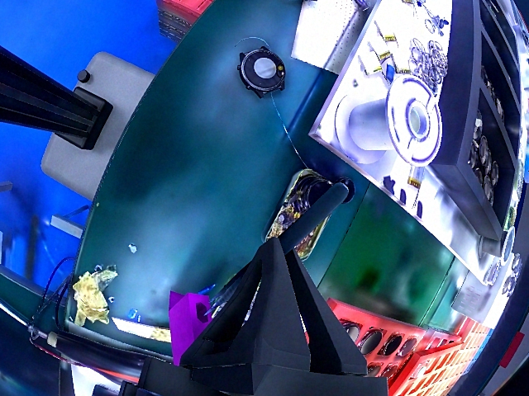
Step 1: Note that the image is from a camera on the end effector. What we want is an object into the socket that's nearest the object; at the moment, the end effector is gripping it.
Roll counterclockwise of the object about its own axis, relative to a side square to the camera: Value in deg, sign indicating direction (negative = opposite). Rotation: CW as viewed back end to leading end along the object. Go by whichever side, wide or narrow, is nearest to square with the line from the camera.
24
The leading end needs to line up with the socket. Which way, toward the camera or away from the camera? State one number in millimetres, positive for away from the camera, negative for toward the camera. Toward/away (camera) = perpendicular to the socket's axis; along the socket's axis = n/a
-2
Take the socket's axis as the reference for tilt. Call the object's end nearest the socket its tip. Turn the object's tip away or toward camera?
toward
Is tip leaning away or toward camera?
away
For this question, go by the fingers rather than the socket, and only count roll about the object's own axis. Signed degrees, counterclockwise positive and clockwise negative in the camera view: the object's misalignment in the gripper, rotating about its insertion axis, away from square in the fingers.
-10°
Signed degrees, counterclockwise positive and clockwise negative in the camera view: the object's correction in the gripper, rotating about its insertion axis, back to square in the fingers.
10°
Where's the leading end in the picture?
(206, 308)
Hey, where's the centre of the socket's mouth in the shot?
(201, 312)
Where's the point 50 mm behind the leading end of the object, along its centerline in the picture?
(241, 280)
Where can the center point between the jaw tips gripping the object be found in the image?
(276, 246)
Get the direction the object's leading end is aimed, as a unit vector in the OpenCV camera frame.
[-0.60, 0.66, 0.45]
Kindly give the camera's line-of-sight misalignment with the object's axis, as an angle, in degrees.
35 degrees
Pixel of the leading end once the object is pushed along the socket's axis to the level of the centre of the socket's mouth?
(203, 311)
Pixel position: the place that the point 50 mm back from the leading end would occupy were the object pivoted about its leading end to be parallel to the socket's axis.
(243, 280)
